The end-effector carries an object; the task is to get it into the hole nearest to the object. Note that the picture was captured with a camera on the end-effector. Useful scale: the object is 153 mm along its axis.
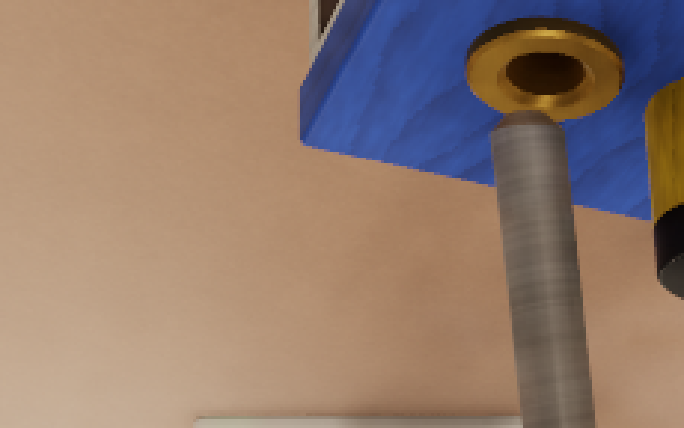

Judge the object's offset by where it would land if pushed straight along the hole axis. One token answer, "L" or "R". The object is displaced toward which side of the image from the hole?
L

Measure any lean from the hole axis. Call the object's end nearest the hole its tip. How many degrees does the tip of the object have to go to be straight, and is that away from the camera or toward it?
20°, away from the camera

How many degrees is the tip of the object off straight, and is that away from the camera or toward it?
20°, toward the camera

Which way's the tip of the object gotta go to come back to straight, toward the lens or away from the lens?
Away

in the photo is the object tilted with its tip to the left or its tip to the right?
left
